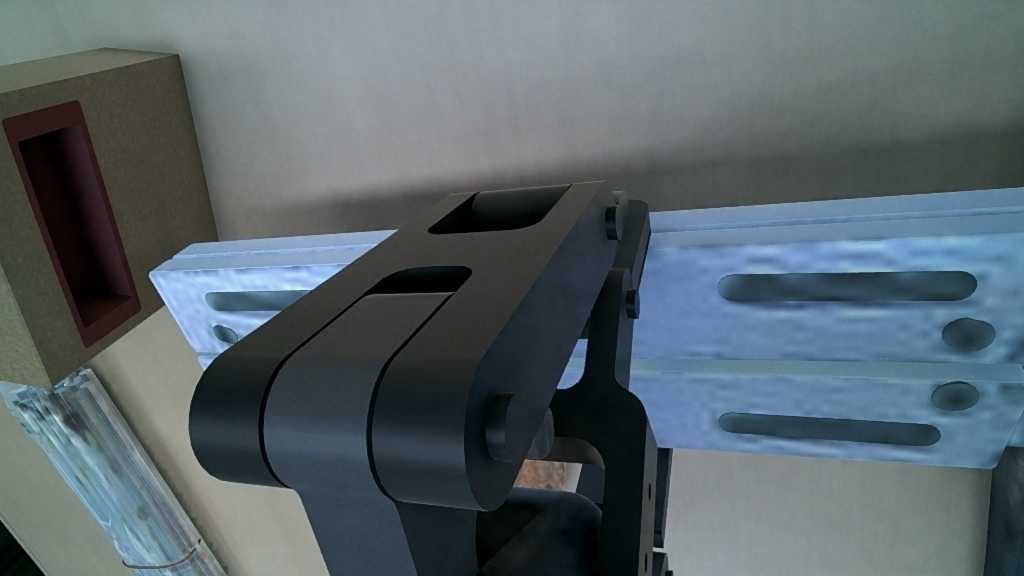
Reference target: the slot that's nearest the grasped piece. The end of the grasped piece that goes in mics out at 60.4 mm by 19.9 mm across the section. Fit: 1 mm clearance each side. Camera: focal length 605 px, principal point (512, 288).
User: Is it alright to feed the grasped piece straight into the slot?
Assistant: No. Swing the grasped piece's rear end 8 deg toward the bottom of the picture and 13 deg to the far side, pivoting on its leading end. Twist it 4 deg clockwise, as seen from its rear end. Move the grasped piece 27.4 mm toward the top of the picture and 21.0 mm to the near side. Then slide it straight in.
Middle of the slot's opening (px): (81, 229)
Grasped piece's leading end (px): (212, 334)
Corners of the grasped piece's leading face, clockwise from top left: (145, 273), (191, 242), (266, 383), (232, 420)
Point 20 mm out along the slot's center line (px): (137, 237)
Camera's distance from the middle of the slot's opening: 23.6 cm
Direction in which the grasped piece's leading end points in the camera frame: [-0.94, 0.03, 0.35]
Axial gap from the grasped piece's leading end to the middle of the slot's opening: 37.1 mm
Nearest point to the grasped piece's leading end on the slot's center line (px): (187, 244)
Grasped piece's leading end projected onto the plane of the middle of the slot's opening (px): (115, 318)
